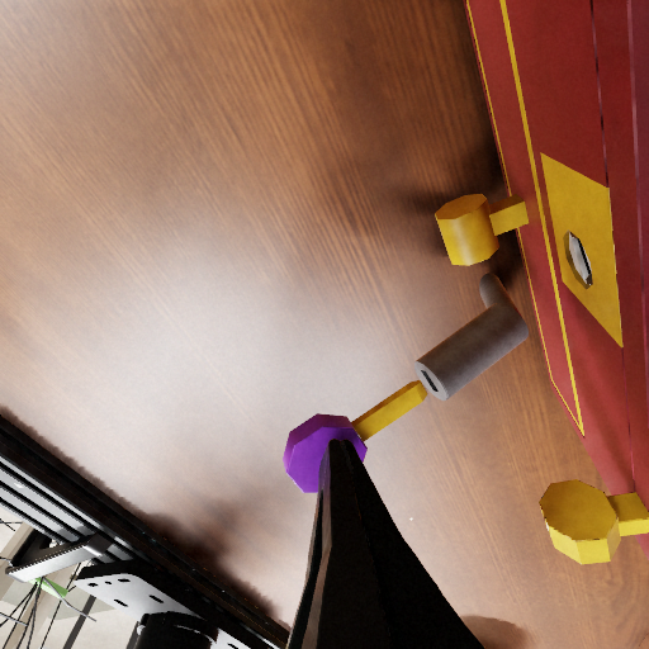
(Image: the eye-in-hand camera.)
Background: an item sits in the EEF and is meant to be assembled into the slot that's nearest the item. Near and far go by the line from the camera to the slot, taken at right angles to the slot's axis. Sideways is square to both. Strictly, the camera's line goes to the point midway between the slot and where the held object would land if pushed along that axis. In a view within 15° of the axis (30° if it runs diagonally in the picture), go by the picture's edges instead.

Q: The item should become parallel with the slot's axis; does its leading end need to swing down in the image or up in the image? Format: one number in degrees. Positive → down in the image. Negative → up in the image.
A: -2.7

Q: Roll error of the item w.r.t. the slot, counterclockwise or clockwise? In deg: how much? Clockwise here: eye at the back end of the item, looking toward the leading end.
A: Clockwise, 21.3°

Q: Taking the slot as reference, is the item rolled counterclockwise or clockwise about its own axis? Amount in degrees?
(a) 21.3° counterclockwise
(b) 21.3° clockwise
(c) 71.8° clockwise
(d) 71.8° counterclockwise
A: b

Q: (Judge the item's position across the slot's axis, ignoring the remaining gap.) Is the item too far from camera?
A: No

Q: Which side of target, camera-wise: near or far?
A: Near.

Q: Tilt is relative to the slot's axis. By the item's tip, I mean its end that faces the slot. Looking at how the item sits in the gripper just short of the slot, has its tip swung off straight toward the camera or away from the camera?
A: Its tip has swung 6.5° toward the camera.

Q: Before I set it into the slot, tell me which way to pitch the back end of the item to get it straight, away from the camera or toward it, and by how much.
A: Toward the camera by 6.5°

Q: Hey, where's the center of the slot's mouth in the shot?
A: (429, 381)

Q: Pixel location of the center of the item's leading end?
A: (423, 387)

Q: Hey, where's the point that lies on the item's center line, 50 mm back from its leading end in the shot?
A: (301, 470)

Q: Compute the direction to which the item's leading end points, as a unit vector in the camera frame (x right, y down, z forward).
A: [0.84, -0.55, 0.05]

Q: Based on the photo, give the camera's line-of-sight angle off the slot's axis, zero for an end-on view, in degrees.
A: 72.4°

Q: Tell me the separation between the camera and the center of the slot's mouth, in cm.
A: 14.3 cm

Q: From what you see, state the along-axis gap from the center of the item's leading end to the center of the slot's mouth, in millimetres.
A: 4.8 mm

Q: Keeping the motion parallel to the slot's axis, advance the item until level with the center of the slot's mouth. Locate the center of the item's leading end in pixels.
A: (434, 378)

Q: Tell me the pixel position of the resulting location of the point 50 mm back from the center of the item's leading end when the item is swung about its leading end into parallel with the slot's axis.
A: (303, 477)

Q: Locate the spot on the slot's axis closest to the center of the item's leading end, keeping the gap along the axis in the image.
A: (419, 388)
